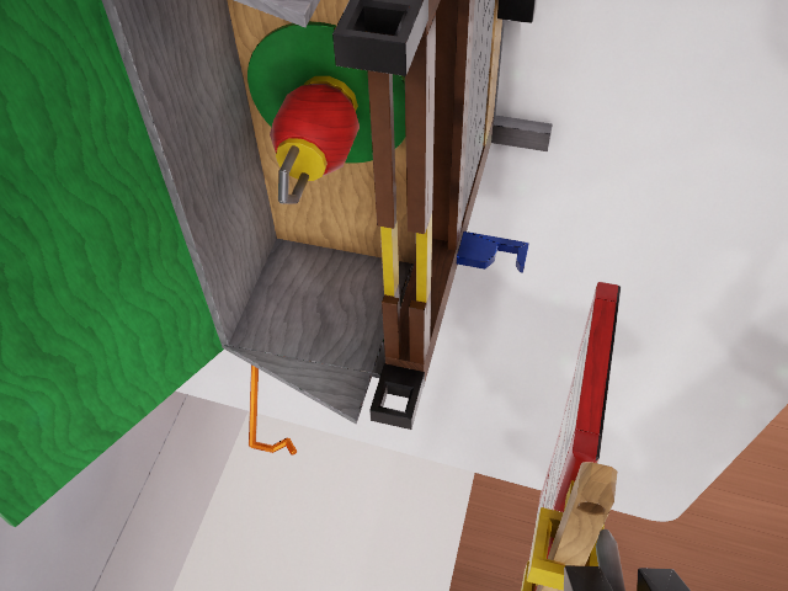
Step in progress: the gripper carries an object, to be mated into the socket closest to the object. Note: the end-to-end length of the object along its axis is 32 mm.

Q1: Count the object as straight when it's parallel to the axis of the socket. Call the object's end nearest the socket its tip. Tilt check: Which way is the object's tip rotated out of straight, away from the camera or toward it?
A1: The tip is rotated 7° away from the camera.
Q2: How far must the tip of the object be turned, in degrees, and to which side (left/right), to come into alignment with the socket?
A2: 14 degrees, right
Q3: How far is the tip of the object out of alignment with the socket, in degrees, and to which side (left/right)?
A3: 14 degrees, left
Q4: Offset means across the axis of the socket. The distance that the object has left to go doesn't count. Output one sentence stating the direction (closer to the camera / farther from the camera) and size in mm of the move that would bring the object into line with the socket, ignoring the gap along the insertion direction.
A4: Move it 4.3 mm closer to the camera.
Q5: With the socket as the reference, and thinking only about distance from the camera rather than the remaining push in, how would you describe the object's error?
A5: Further from the camera than the target
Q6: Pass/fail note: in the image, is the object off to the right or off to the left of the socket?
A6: Off to the right
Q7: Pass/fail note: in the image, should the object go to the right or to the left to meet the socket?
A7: To the left
